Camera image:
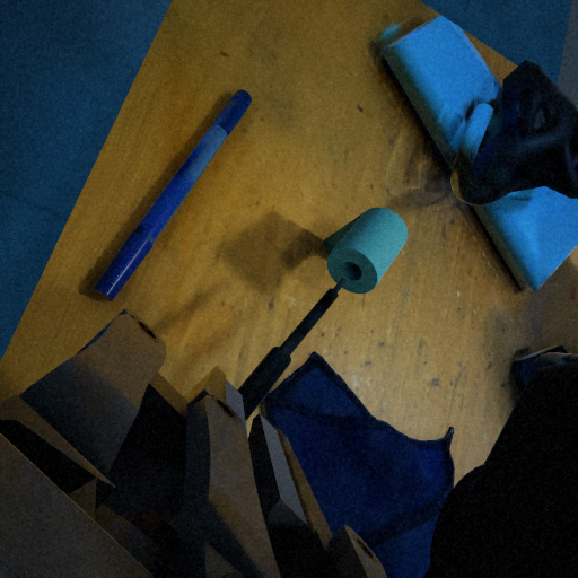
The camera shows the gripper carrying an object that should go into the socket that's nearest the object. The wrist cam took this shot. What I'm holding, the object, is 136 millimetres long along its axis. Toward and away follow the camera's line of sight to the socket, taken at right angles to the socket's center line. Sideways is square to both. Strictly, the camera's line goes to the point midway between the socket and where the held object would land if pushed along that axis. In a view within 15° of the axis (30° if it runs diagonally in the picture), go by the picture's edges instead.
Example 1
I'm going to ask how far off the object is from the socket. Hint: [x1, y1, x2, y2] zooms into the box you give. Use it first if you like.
[280, 210, 400, 330]
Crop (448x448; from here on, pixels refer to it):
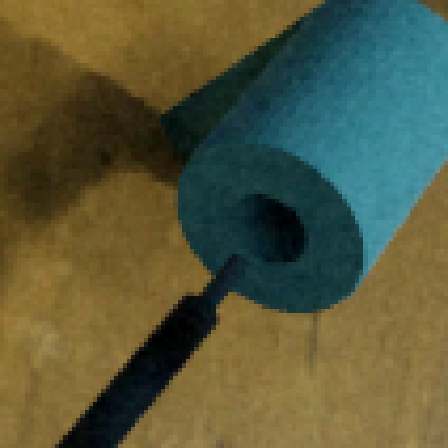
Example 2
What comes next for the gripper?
It's lined up and straight, so guide it straight in.
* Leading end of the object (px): (239, 262)
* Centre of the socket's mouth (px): (268, 229)
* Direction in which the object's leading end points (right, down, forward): [0.53, -0.58, 0.62]
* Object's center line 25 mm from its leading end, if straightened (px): (128, 407)
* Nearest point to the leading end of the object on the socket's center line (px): (242, 263)
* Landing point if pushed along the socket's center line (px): (265, 228)
